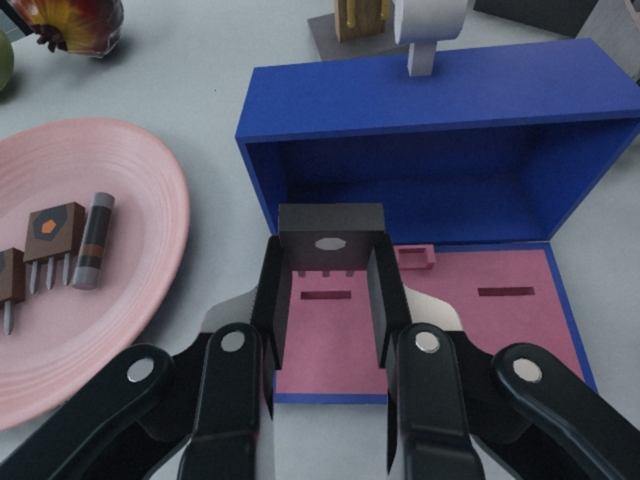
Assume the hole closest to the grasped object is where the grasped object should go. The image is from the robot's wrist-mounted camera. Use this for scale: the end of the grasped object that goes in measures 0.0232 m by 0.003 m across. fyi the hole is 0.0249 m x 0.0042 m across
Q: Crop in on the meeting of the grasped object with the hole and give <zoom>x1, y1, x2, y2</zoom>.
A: <zoom>240, 190, 370, 320</zoom>
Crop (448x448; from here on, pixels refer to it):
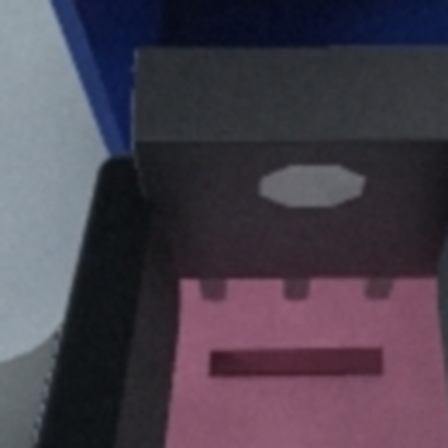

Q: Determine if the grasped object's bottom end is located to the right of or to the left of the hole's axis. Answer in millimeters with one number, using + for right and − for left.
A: +2.4

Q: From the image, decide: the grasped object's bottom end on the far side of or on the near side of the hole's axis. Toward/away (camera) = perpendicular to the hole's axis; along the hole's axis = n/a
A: Far side

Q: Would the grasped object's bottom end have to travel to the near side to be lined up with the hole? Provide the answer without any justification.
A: Yes

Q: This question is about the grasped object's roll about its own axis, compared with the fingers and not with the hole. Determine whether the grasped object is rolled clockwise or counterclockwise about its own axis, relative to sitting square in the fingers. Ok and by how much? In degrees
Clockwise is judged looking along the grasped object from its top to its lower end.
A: 1 degree counterclockwise

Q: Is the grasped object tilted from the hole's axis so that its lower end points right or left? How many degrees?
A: 6 degrees left

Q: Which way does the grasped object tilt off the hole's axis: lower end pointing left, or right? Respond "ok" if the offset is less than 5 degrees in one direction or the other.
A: Left

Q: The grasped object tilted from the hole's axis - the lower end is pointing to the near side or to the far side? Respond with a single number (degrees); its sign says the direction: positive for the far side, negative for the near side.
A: +3

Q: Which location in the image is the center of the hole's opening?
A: (294, 362)

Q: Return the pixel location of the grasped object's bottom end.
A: (294, 297)

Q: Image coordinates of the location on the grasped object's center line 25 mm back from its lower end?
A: (301, 223)

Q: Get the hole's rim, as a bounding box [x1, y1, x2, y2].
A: [207, 346, 383, 378]

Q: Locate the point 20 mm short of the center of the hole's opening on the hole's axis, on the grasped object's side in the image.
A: (281, 319)

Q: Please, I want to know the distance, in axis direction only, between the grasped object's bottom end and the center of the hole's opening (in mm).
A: 20.5

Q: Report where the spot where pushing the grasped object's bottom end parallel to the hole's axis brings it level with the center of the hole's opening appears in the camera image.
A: (306, 343)
